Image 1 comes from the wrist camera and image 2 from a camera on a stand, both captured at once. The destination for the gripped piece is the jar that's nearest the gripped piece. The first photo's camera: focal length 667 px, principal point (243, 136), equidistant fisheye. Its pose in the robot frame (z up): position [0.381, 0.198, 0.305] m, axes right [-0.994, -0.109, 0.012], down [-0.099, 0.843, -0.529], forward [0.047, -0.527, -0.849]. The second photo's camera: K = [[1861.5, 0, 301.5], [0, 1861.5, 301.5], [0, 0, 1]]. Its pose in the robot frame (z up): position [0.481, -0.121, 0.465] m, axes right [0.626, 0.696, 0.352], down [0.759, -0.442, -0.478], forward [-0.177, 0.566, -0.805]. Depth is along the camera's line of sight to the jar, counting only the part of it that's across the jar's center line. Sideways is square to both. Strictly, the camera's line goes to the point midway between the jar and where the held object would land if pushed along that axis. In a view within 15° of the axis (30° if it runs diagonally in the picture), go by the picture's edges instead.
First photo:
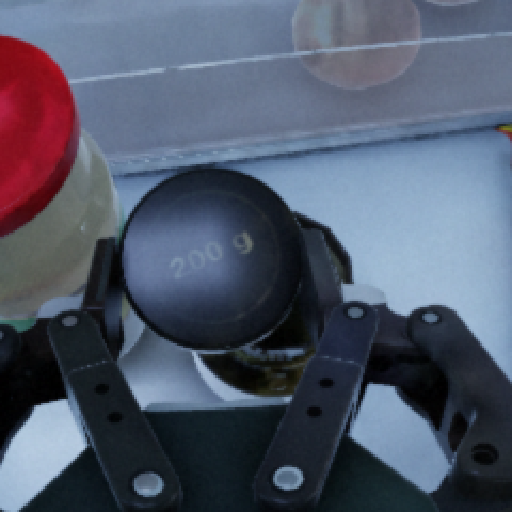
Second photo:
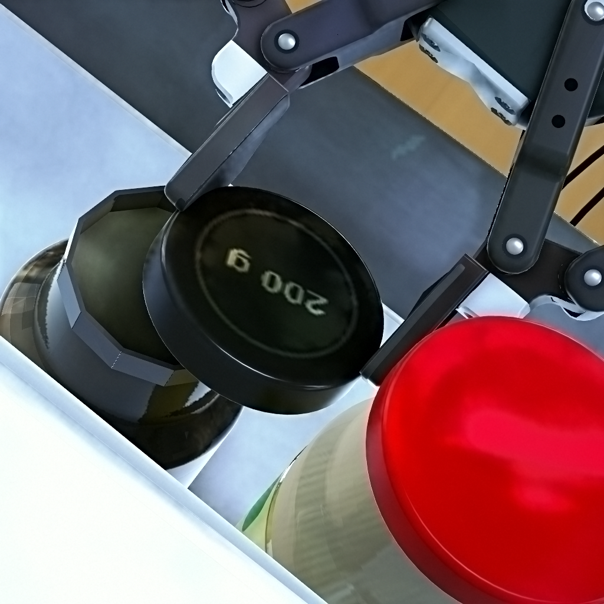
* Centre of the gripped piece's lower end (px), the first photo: (212, 263)
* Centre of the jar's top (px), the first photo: (279, 277)
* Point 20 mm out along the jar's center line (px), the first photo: (283, 256)
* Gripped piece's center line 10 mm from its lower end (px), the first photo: (211, 256)
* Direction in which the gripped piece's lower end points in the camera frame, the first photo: [-0.02, 0.37, 0.93]
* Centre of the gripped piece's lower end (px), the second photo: (255, 310)
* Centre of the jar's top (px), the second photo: (170, 275)
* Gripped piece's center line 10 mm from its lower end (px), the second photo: (273, 286)
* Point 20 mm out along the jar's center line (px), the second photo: (194, 234)
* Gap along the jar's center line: 15.1 mm
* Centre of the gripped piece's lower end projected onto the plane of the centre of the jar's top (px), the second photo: (235, 339)
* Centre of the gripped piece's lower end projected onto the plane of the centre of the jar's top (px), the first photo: (213, 278)
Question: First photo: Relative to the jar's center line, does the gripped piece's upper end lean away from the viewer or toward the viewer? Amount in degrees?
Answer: 10° toward
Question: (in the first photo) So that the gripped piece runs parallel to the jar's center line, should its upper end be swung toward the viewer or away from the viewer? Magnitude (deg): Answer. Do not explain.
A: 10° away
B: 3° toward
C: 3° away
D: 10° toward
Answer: A
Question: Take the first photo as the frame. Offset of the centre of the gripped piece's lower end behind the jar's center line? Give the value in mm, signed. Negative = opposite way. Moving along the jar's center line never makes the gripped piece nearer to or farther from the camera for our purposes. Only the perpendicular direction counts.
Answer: -1.5
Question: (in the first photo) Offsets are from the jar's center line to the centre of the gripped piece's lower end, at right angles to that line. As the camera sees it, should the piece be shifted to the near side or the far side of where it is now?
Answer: the far side
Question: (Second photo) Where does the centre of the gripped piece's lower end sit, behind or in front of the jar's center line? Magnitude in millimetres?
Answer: 5.6 mm in front
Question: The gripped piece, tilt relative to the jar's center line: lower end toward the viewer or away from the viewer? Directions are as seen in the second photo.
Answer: Toward
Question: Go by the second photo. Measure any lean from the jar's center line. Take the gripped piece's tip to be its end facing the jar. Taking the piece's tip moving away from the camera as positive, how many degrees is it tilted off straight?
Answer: -10°
